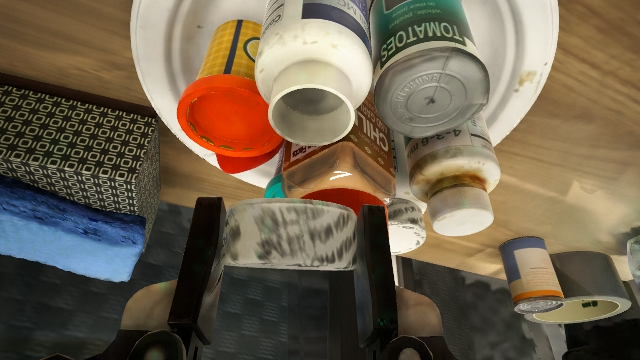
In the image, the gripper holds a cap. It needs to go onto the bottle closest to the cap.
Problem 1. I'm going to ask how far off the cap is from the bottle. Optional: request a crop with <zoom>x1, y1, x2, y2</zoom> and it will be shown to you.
<zoom>120, 50, 430, 360</zoom>
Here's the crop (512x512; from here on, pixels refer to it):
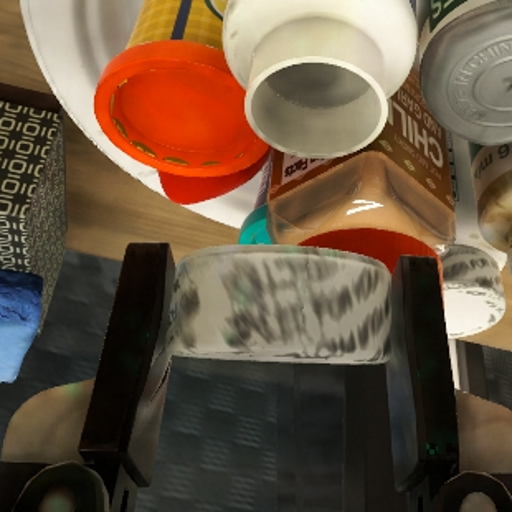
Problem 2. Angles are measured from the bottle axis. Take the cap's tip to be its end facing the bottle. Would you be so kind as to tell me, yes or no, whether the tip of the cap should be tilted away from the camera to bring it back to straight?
Yes
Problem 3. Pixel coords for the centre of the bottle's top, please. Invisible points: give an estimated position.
[316, 113]
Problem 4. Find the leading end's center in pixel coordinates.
[286, 263]
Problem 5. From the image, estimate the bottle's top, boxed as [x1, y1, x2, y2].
[244, 56, 387, 159]
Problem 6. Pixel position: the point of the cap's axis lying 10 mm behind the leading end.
[282, 318]
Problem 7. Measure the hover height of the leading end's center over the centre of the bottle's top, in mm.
38.1 mm
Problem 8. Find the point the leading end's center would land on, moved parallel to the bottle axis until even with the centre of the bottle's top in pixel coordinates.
[296, 112]
